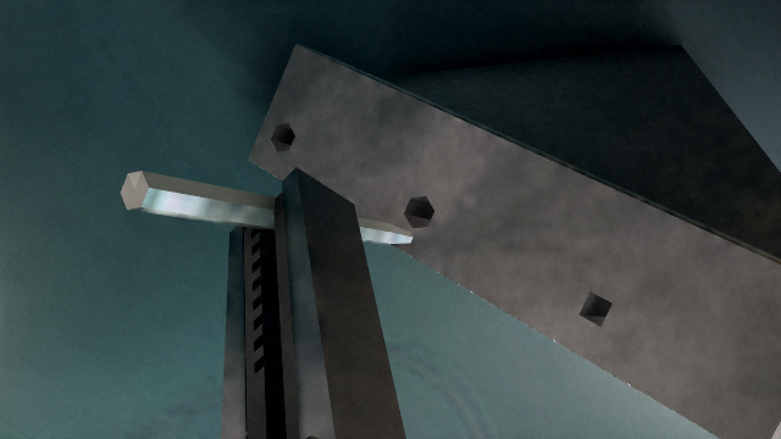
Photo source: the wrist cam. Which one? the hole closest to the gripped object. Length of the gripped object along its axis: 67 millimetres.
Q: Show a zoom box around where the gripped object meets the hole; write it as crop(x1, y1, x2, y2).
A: crop(330, 190, 490, 350)
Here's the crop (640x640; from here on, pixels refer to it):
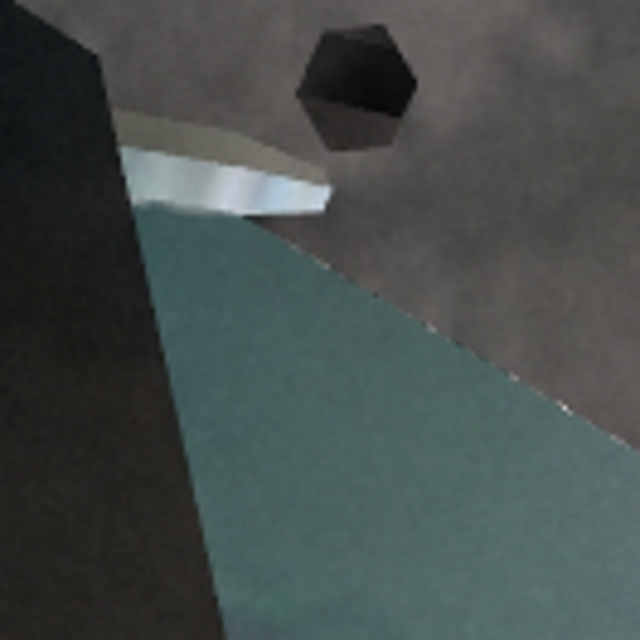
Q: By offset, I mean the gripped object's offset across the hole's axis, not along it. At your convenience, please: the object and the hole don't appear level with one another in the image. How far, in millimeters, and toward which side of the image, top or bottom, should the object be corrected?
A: Toward the top, 5.4 mm
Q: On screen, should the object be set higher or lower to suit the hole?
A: higher
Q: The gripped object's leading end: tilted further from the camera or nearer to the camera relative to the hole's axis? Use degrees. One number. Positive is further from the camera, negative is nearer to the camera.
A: 0
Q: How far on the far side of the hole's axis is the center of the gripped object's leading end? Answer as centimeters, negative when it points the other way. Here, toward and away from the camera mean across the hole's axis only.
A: -0.26
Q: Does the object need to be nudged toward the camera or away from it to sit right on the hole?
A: Away from it
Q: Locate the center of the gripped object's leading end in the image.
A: (312, 191)
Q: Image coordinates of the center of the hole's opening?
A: (356, 88)
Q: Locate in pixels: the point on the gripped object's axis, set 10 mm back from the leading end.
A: (194, 170)
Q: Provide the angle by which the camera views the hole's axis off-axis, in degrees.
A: 34°
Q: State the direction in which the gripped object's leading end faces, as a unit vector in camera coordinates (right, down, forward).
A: [0.57, 0.12, 0.81]
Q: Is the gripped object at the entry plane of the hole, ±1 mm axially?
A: no
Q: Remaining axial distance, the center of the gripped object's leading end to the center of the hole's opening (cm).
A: 0.57 cm
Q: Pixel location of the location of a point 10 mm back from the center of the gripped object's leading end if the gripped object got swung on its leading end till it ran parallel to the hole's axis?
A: (194, 168)
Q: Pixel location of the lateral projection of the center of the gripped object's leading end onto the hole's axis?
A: (293, 73)
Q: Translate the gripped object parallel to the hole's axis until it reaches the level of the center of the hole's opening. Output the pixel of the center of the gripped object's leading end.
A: (375, 203)
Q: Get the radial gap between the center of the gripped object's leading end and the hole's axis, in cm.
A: 0.60 cm
